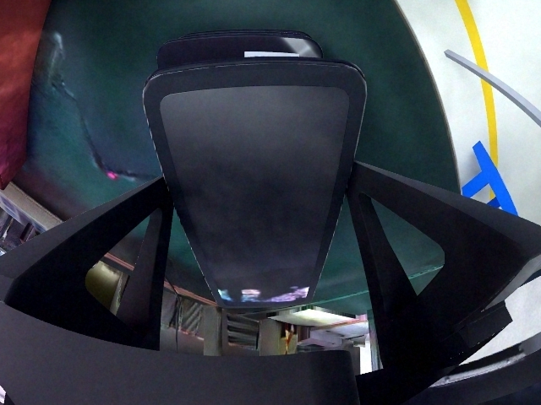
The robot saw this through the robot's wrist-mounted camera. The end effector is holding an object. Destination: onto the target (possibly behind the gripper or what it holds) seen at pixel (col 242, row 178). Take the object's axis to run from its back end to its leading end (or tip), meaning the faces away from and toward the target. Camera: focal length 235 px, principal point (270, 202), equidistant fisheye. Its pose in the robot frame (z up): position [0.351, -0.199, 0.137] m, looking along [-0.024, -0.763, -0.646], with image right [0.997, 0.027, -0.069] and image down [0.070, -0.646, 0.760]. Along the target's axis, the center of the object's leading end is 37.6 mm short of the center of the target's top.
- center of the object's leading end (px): (260, 234)
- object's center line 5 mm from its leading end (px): (260, 241)
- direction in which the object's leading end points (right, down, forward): [-0.06, -0.68, 0.73]
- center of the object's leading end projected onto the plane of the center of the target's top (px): (266, 182)
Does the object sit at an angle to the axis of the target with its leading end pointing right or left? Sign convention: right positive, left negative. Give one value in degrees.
-6
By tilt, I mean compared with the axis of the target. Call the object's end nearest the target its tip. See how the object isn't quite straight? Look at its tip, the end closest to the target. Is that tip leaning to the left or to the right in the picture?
Left
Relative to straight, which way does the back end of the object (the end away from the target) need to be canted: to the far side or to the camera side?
Far side
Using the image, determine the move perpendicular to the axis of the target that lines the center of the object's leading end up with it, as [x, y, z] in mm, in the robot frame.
[-15.1, 2.3, 0.0]
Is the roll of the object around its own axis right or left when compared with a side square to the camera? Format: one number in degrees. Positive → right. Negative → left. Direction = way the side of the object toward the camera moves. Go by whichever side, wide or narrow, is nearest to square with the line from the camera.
-1
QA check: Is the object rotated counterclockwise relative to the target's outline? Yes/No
Yes
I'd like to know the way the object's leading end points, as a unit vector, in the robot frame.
[-0.12, -0.12, -0.99]
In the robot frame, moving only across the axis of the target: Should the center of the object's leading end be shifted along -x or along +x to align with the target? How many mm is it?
15.1 mm -x
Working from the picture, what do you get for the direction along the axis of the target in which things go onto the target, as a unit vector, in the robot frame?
[0.00, 0.00, -1.00]
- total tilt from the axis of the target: 10 degrees
